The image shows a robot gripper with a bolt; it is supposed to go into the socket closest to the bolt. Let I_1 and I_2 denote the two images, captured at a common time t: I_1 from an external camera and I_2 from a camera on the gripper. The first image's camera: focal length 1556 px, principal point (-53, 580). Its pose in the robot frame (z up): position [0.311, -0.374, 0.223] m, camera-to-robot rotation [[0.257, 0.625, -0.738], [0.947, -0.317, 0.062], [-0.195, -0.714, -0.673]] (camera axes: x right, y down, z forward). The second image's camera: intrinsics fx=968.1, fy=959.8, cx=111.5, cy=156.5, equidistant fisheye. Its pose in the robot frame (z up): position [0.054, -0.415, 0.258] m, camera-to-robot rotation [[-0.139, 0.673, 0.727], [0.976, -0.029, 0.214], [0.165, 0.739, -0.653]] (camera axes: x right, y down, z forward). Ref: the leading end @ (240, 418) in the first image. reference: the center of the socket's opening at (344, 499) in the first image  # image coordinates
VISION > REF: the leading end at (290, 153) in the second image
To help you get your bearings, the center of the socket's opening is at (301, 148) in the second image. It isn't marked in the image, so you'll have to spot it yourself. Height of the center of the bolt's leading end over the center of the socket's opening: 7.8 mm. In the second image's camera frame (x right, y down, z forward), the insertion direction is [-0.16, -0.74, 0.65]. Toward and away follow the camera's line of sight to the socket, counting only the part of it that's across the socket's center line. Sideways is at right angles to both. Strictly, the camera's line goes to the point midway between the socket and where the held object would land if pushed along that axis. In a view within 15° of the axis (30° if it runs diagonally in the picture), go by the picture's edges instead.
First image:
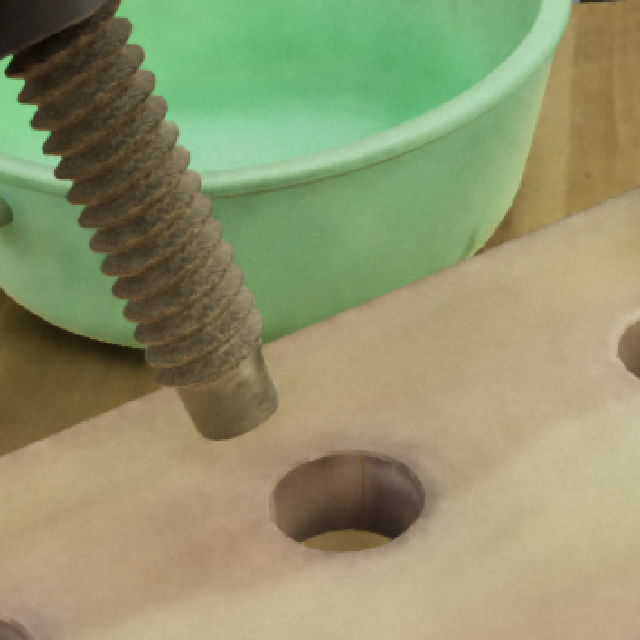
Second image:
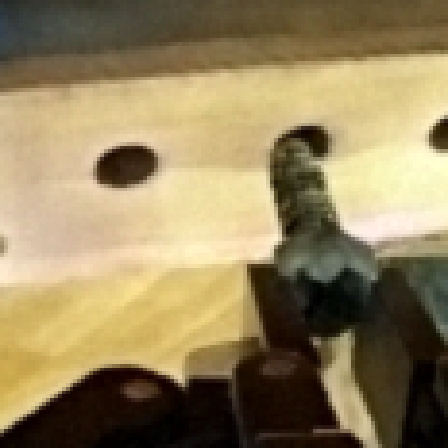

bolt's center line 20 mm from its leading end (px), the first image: (155, 236)
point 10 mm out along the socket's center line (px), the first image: (342, 417)
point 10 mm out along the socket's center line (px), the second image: (314, 180)
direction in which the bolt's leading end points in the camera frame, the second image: [0.03, -0.51, 0.86]
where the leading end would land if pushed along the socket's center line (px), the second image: (280, 127)
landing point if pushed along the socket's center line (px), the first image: (246, 479)
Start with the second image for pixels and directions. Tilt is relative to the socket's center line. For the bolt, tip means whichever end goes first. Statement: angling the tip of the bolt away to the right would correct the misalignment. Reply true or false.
false
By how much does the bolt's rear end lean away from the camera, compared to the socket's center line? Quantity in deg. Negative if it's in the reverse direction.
-21
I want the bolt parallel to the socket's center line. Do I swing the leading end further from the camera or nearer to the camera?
nearer
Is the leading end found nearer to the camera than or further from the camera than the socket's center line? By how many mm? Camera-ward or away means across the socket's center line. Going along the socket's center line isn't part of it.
9.7 mm nearer
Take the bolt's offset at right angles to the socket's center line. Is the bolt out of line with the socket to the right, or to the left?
left
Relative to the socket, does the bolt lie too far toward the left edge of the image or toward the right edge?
It lies too far toward the left edge.
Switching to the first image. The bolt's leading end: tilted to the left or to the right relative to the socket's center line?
right
